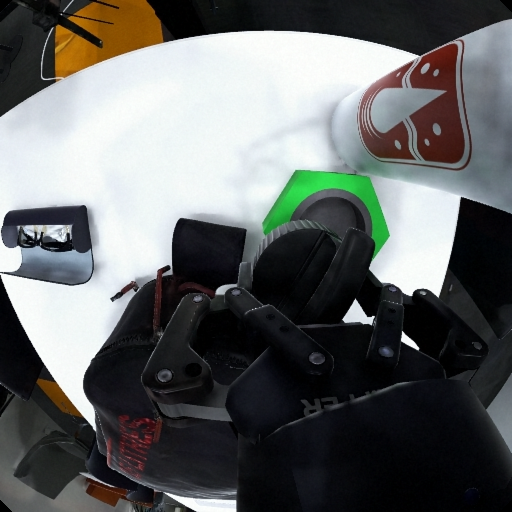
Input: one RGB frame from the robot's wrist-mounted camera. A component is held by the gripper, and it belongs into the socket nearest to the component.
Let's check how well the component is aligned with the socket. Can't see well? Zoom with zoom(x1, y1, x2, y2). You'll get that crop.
zoom(160, 120, 460, 420)
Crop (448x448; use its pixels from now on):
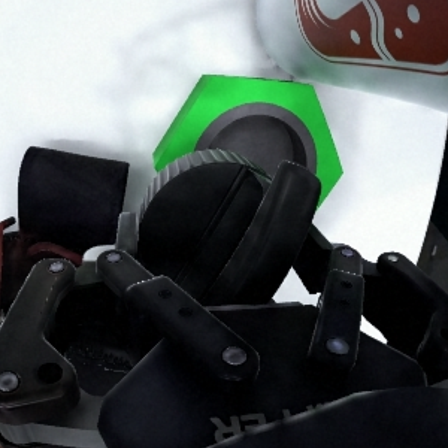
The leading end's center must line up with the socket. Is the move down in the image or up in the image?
up
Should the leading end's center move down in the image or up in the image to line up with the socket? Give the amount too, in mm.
8 mm up
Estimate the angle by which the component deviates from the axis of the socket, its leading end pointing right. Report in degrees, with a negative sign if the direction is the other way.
0
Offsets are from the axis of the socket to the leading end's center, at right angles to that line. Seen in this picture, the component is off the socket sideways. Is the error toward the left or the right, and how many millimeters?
Toward the left, 39 mm
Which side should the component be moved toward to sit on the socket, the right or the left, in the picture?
right
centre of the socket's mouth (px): [257, 169]
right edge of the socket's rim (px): [306, 170]
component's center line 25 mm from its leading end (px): [219, 241]
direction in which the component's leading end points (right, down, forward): [0.00, -0.39, 0.92]
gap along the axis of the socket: 53 mm
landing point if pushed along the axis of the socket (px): [195, 181]
